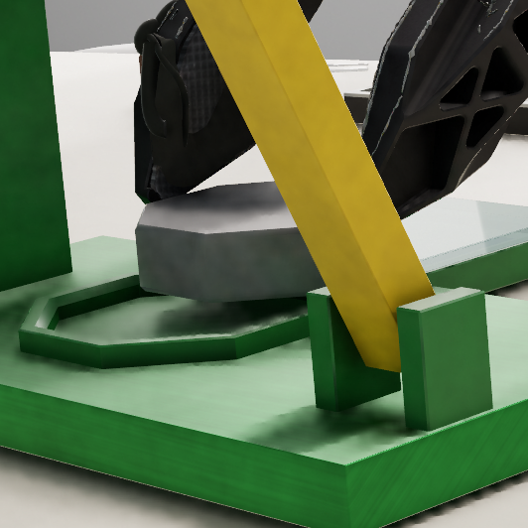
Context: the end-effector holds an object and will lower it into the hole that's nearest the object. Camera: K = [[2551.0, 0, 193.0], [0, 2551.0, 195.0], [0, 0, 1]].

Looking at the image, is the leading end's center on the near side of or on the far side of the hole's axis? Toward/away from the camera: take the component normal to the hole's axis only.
Far side
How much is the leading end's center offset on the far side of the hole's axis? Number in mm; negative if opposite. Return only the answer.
+7
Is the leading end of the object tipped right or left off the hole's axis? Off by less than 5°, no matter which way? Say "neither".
neither
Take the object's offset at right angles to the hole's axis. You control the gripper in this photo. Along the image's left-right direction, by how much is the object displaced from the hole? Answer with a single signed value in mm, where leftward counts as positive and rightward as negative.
-16 mm
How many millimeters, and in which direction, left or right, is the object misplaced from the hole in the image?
16 mm, right
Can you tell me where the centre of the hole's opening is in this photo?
[180, 302]
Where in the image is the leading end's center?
[268, 270]
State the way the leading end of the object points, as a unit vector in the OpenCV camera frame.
[0.09, 0.98, 0.19]
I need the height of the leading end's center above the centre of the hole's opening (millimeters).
3
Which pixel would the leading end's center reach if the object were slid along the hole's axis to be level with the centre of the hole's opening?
[269, 284]
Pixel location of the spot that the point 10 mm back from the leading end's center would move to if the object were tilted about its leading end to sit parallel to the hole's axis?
[263, 215]
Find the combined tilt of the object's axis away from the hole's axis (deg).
0
